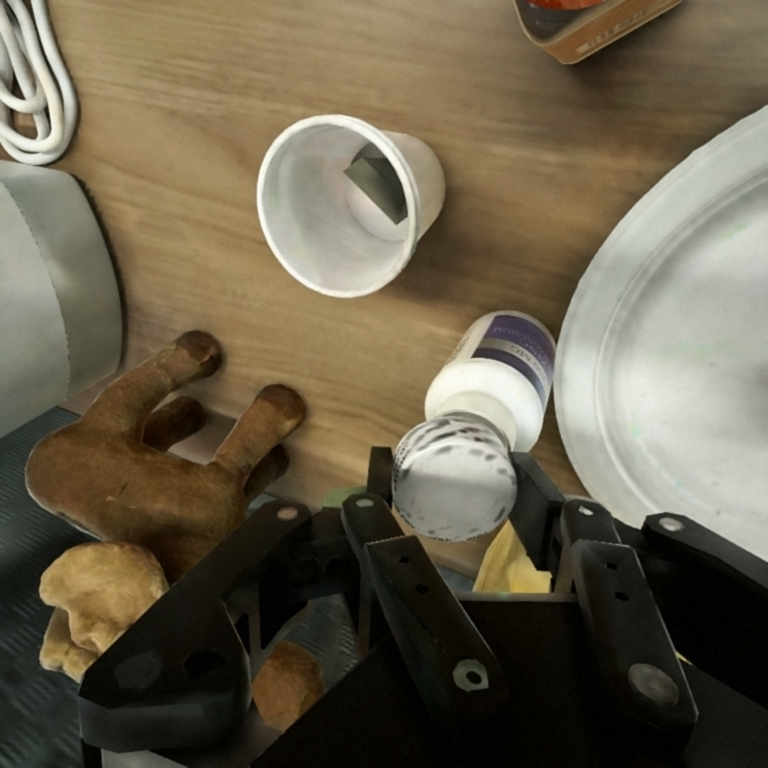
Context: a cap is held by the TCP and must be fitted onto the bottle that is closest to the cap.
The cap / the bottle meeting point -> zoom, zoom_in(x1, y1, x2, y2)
zoom_in(380, 330, 580, 530)
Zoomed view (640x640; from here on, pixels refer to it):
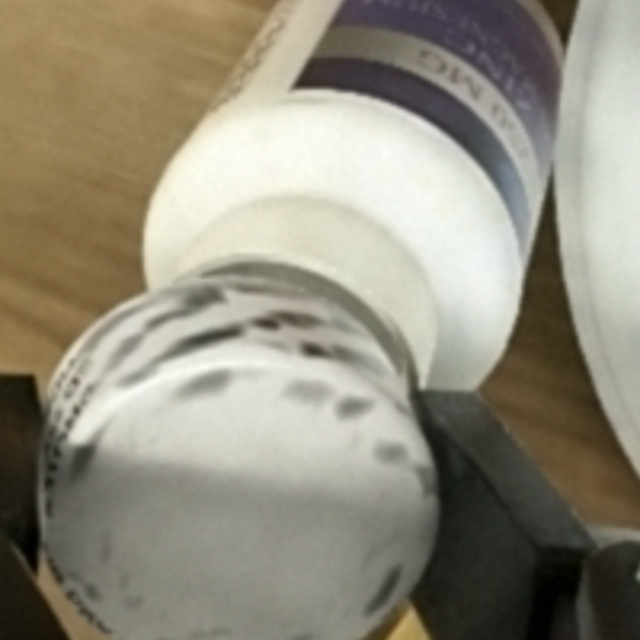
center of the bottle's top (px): [278, 372]
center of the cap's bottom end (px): [219, 428]
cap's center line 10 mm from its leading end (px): [231, 483]
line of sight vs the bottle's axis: 38°
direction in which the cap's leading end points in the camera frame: [0.00, -0.40, 0.92]
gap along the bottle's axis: 11.3 mm
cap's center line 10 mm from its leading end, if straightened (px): [192, 486]
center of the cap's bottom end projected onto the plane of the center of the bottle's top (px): [247, 369]
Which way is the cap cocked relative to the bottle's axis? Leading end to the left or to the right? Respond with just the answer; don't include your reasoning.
left
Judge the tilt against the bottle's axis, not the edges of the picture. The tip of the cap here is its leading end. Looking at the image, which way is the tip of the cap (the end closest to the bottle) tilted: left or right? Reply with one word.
left
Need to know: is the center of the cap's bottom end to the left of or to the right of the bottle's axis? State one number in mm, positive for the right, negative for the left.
-3.2
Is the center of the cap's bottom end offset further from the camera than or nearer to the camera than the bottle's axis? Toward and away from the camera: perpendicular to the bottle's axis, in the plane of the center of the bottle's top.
further
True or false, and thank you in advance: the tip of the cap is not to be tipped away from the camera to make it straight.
True
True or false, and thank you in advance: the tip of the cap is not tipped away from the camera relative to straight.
False
